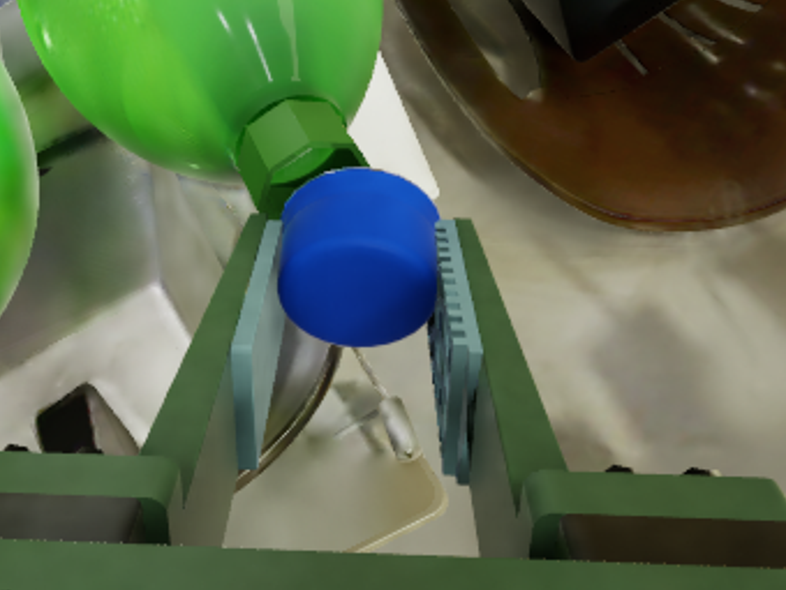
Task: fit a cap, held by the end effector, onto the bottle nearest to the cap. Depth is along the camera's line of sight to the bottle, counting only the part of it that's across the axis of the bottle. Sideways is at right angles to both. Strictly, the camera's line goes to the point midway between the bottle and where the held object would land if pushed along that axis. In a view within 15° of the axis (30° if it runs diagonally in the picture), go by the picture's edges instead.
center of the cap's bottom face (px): (360,230)
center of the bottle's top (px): (316,190)
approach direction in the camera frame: [-0.35, -0.65, 0.67]
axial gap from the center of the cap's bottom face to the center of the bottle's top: 12 mm
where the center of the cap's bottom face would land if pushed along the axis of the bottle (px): (338,192)
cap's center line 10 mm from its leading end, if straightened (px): (380,264)

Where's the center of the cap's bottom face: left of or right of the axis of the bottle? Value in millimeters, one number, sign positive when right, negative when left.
+4

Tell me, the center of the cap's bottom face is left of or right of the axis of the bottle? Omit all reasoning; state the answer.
right

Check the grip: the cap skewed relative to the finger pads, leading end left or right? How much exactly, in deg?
1° right

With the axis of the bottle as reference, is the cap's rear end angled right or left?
left

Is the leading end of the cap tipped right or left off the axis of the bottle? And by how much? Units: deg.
22° right

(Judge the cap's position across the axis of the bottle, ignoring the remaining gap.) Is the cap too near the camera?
No
